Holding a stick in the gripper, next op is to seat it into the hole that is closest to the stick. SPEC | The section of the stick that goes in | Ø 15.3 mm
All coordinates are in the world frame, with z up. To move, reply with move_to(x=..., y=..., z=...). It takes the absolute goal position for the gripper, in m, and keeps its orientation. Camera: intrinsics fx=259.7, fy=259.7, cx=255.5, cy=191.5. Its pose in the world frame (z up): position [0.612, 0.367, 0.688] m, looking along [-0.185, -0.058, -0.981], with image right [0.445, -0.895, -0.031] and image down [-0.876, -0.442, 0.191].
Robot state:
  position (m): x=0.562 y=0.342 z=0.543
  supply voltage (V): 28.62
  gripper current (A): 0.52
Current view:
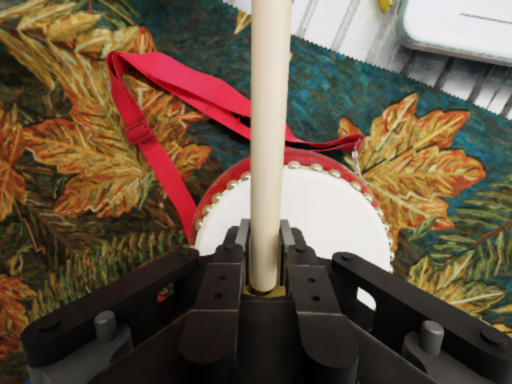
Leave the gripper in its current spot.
move_to(x=0.562, y=0.342, z=0.543)

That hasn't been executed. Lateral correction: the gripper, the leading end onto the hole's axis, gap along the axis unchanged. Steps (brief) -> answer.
Now at x=0.562 y=0.342 z=0.543
Move by x=0.000 y=0.002 z=-0.003
x: 0.562 + 0.000 = 0.562
y: 0.342 + 0.002 = 0.344
z: 0.543 - 0.003 = 0.540
Final answer: move_to(x=0.562, y=0.344, z=0.540)
